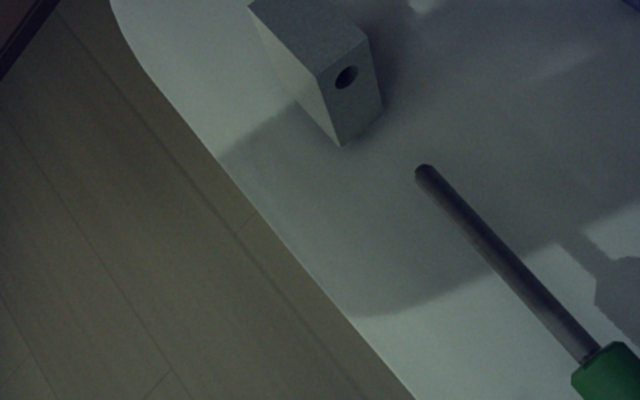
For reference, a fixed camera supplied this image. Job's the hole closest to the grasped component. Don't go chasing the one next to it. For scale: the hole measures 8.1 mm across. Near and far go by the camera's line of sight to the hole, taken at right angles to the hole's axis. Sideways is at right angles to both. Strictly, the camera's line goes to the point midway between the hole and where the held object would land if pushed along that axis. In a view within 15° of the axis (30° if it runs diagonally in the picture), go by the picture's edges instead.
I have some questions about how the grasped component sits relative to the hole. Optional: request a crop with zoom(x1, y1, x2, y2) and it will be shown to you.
zoom(230, 0, 520, 290)
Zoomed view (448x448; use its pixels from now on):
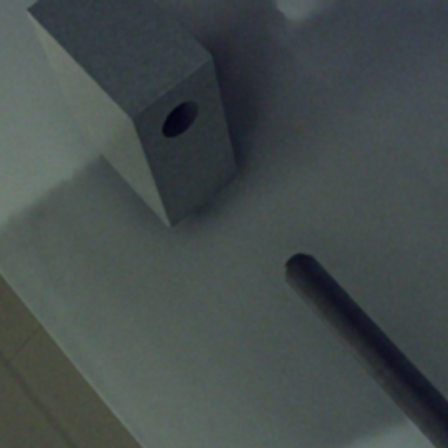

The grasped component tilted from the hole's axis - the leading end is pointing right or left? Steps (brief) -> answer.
Leading end at (292, 260)
30 mm back along its center line: (414, 393)
If it were straight, that would be at (420, 391)
The difference has a component of 5.5 px left
At about 6.63 px/mm, that's 5.5 / 6.63 = 0.8 mm
Its tail end leans asin(0.8 / 30) = 2° that way, so its leading end points right
=> right

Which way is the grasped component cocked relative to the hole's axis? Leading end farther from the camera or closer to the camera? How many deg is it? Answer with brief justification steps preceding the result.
Leading end at (292, 260)
30 mm back along its center line: (414, 393)
If it were straight, that would be at (420, 391)
The difference has a component of 2.2 px closer to the camera
At about 1.37 px/mm, that's 2.2 / 1.37 = 1.6 mm
Its tail end leans asin(1.6 / 30) = 3° that way, so its leading end points farther from the camera
=> farther, 3°

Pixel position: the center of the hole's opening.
(180, 119)

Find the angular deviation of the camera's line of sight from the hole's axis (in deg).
59°

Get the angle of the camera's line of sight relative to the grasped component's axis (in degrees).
66°

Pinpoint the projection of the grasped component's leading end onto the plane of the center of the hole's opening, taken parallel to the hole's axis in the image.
(168, 133)
